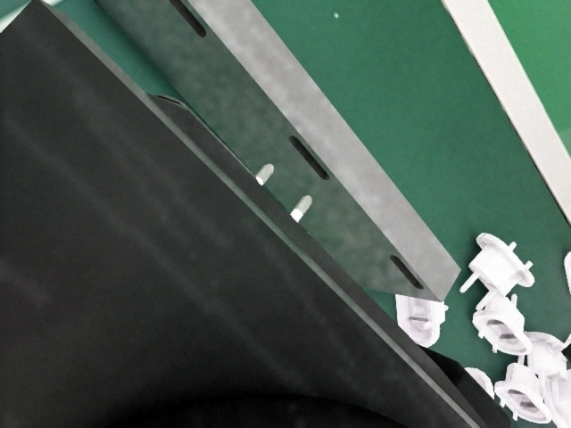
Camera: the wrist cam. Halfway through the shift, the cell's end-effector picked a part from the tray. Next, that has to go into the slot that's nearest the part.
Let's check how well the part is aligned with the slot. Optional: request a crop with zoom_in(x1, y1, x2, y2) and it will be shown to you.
zoom_in(240, 90, 400, 250)
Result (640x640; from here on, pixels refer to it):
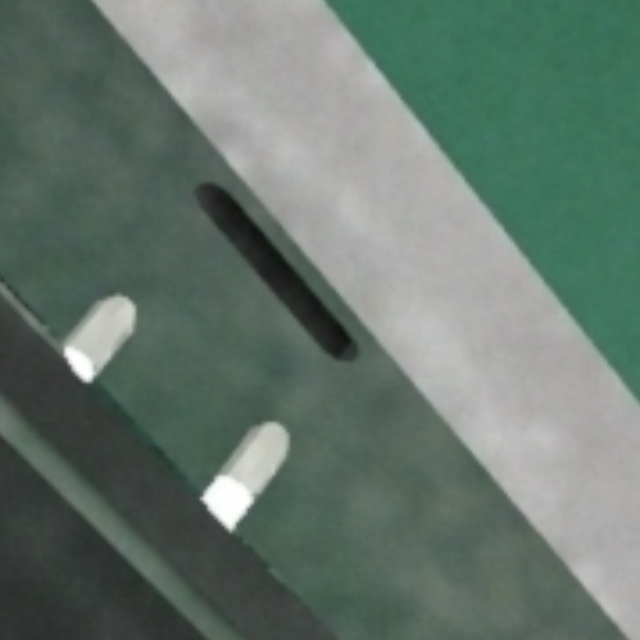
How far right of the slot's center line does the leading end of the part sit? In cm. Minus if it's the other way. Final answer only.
+0.02
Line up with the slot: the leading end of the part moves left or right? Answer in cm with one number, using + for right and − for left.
-0.02
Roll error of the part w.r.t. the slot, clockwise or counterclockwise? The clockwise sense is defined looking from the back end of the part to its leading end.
counterclockwise
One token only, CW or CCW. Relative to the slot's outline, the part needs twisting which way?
CW
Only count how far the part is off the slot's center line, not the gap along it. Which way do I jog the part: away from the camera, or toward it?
away
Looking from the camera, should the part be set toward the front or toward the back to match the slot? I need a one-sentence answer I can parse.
It should be set toward the back.
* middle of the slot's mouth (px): x=278, y=274
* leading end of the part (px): x=202, y=367
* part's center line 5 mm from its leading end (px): x=170, y=407
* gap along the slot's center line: 1.59 cm
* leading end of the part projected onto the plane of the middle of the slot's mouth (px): x=303, y=247
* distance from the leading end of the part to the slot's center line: 0.69 cm
